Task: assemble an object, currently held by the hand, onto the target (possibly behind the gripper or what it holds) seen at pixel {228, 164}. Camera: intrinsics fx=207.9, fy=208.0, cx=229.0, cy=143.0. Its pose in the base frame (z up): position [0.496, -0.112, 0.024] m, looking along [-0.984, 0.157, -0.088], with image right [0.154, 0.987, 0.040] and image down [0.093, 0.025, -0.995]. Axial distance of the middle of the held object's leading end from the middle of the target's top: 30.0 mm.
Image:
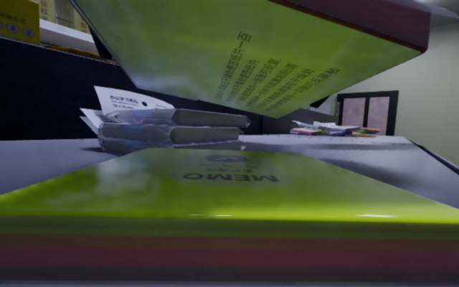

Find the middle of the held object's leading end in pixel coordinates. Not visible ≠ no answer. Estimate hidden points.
[219, 76]

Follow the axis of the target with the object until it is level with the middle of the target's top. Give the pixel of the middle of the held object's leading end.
[216, 158]

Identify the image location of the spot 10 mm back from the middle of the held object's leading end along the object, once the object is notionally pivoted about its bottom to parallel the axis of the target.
[220, 47]

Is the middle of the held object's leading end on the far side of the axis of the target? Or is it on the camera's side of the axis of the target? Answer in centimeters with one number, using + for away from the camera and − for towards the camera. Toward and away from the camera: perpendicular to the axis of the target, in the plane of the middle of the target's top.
1.04

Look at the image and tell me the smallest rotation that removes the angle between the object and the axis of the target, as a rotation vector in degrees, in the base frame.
[10, 9, 0]

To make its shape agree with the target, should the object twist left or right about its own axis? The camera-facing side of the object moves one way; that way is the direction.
Left

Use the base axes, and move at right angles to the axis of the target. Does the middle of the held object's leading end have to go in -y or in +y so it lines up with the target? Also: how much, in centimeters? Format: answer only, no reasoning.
+y, 0.28 cm

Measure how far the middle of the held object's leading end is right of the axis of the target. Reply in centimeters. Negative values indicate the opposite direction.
-0.41

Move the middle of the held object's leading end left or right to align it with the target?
Right

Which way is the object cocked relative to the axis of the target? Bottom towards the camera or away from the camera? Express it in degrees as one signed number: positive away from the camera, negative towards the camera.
-10.3

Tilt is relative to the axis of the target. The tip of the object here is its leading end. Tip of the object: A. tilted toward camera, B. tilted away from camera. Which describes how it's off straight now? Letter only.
A

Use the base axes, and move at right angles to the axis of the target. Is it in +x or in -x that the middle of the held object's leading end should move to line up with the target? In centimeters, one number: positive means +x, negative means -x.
1.08

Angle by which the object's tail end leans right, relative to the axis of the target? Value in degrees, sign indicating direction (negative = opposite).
9.1

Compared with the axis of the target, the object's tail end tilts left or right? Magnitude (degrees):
Right, 9.1 degrees
